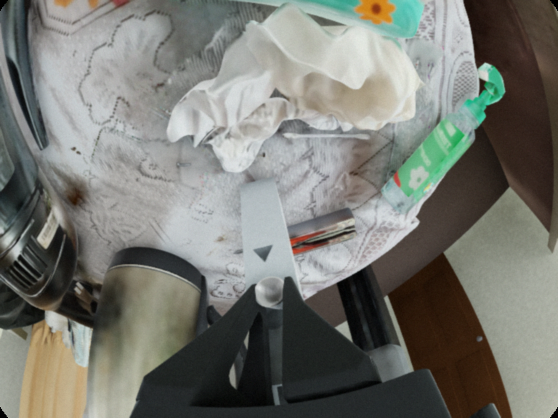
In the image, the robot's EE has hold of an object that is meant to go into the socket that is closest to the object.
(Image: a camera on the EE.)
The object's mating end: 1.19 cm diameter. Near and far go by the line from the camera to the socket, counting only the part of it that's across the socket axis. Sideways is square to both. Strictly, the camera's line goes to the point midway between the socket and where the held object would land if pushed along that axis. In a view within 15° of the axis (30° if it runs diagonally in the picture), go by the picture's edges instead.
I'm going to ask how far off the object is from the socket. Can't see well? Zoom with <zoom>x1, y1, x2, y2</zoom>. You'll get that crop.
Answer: <zoom>230, 270, 330, 370</zoom>
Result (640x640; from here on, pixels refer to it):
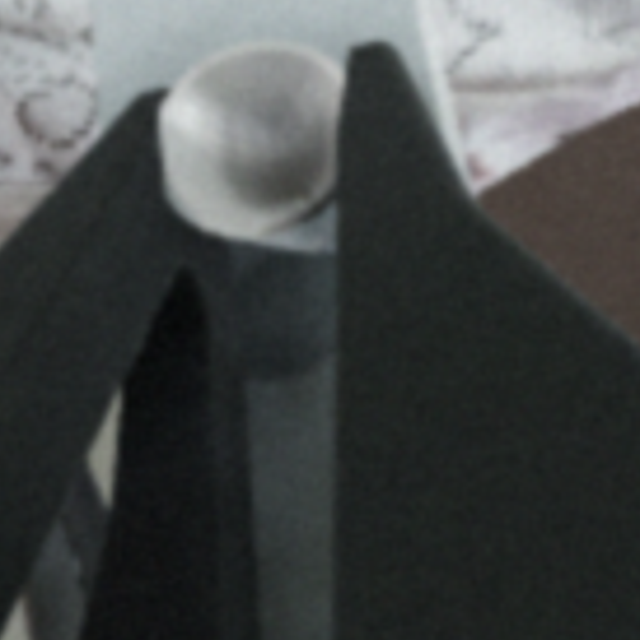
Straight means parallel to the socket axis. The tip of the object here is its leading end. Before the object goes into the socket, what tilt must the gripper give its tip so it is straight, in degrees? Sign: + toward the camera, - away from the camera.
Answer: +2°
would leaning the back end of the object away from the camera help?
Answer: yes
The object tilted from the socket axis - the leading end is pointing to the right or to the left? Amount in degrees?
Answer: right, 1°
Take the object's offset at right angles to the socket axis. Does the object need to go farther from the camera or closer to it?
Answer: Closer to the camera, by 3.2 mm.
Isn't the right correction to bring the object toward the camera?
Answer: Yes
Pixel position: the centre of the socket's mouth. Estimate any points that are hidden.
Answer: (271, 288)
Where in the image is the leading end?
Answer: (313, 220)
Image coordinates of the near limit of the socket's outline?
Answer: (319, 365)
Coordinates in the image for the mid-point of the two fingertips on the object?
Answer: (285, 121)
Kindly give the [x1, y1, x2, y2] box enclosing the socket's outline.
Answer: [176, 201, 369, 380]
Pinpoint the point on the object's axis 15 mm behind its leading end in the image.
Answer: (271, 154)
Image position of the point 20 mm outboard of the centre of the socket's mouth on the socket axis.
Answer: (205, 195)
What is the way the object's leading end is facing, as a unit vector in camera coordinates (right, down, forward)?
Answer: [0.21, 0.67, 0.71]
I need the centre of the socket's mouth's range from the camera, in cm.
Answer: 12.8 cm
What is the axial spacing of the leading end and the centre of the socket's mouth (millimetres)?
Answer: 0.6 mm
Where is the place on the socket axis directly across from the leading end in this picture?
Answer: (269, 286)
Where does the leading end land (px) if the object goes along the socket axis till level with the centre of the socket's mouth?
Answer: (315, 222)
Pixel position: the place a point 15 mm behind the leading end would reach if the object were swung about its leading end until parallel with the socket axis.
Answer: (271, 145)
